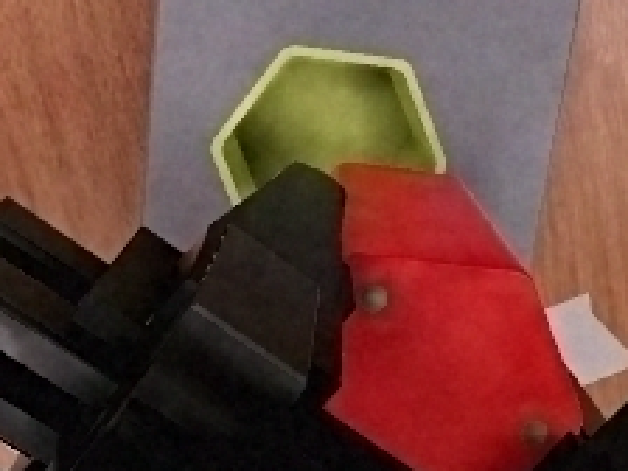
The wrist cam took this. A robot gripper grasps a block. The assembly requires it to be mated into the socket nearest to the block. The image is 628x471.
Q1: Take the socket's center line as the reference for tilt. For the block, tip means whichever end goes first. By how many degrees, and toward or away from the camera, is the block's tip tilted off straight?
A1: 4 degrees, away from the camera.
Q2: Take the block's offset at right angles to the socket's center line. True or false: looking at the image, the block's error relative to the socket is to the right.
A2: True
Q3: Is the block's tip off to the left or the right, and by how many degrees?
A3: The right, 4°
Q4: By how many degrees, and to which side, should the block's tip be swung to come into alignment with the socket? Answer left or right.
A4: 4 degrees, left
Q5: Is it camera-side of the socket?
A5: No.
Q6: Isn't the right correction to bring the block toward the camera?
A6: Yes
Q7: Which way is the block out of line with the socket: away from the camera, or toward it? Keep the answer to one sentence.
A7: It is out of line away from the camera.
